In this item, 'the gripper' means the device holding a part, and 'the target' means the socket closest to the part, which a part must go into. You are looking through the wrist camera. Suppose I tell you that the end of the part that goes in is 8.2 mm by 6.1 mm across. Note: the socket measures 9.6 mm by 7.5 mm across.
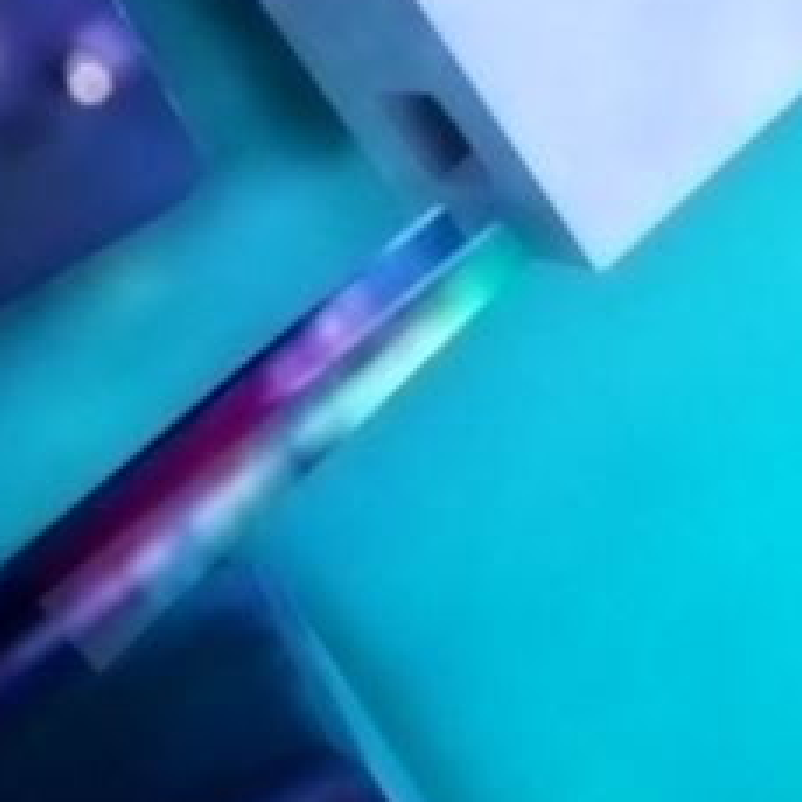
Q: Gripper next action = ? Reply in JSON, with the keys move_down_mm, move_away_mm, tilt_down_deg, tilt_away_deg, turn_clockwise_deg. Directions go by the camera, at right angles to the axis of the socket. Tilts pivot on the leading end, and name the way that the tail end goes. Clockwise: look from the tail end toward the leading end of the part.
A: {"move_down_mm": -6.4, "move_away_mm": -1.5, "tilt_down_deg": -1, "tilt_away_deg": 1, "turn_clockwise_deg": -6}
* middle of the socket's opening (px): (434, 139)
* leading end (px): (482, 231)
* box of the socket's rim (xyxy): [369, 90, 501, 191]
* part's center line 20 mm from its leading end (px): (254, 439)
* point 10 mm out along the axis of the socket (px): (317, 242)
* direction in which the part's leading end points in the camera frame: [0.73, -0.67, 0.11]
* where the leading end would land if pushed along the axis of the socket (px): (494, 220)
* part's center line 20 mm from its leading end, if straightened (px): (251, 437)
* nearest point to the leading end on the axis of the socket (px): (421, 150)
